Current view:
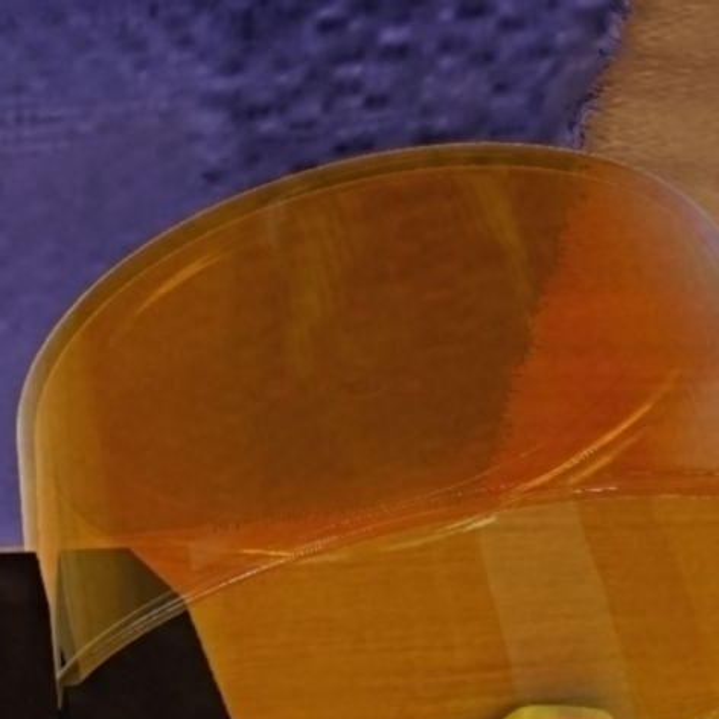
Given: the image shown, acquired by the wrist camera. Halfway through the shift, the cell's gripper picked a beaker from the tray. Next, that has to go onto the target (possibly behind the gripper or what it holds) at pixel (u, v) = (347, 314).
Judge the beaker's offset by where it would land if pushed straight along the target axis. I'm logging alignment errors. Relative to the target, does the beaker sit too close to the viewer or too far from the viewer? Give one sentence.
It sits too far from the viewer.
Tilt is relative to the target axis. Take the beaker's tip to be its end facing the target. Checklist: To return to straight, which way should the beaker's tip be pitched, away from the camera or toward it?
The tip should be pitched 3.6° away from the camera.
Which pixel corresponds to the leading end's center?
(366, 380)
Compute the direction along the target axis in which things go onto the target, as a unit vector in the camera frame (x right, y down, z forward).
[-0.14, -0.81, 0.58]
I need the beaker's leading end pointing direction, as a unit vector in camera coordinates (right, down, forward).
[-0.13, -0.84, 0.52]
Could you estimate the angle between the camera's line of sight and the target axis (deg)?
52.0
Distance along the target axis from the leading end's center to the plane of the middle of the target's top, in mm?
9 mm
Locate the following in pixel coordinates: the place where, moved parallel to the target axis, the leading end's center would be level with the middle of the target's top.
(349, 323)
